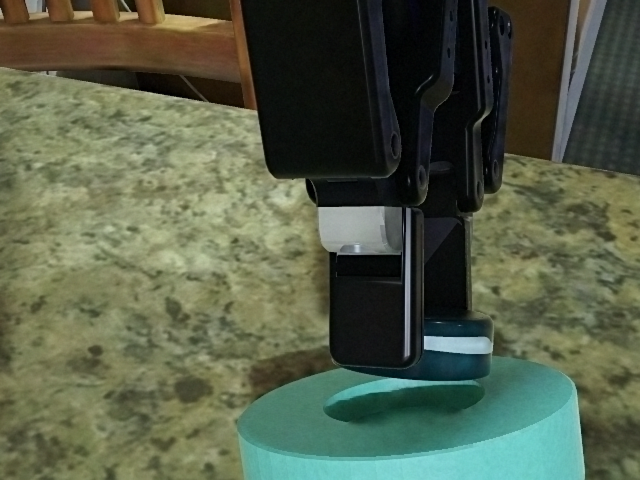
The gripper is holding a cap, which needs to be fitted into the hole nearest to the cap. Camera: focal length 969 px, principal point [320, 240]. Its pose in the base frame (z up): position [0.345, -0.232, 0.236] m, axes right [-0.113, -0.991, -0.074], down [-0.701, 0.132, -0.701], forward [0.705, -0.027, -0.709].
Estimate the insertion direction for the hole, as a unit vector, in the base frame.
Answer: [-0.63, 0.00, -0.78]

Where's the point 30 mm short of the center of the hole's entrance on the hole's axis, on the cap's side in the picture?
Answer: [389, 283]

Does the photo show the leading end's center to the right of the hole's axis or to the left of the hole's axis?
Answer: Right

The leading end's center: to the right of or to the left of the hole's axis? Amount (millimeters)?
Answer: Right, 3 mm

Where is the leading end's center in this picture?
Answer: [410, 366]

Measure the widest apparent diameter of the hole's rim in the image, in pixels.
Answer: 163 px

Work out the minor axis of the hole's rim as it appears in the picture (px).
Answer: 46 px

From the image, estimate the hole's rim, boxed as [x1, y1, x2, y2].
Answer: [322, 375, 484, 424]

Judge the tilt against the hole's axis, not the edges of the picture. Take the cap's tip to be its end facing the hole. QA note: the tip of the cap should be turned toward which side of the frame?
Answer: Right

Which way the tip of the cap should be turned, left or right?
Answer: It should be turned to the right.

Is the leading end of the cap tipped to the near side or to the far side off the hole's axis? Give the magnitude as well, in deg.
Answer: Near side, 5 degrees

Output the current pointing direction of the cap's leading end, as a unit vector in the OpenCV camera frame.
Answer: [-0.06, 1.00, 0.03]

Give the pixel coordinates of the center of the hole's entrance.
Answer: [403, 398]

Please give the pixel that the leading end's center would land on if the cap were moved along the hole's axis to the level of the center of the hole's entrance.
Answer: [414, 397]

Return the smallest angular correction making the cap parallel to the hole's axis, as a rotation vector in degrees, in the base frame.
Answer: [-9, -4, 7]

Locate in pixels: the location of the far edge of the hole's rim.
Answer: [401, 376]

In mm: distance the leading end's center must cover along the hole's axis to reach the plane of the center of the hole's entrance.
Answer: 8 mm

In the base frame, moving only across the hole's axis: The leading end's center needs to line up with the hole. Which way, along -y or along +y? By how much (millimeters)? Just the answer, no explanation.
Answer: +y, 3 mm

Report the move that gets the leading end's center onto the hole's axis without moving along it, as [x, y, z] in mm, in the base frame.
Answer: [0.9, 2.7, -0.8]
